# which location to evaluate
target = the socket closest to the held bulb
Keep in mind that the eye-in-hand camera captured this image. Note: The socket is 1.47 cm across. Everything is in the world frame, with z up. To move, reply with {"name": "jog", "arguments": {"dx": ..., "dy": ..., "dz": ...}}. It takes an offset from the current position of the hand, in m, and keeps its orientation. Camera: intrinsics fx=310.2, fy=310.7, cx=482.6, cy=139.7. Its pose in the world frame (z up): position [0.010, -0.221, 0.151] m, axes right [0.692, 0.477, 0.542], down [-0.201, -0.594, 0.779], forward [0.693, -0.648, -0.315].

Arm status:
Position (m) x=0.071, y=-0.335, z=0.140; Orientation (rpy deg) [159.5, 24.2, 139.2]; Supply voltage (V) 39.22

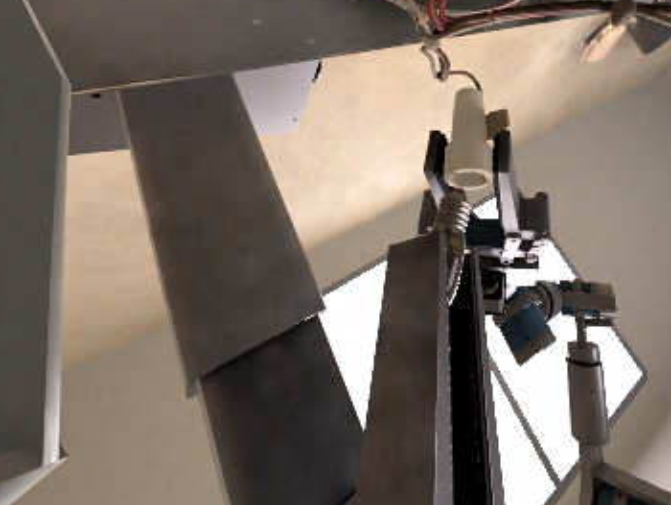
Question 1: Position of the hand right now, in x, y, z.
x=0.071, y=-0.335, z=0.140

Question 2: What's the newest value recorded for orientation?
[159.5, 24.2, 139.2]
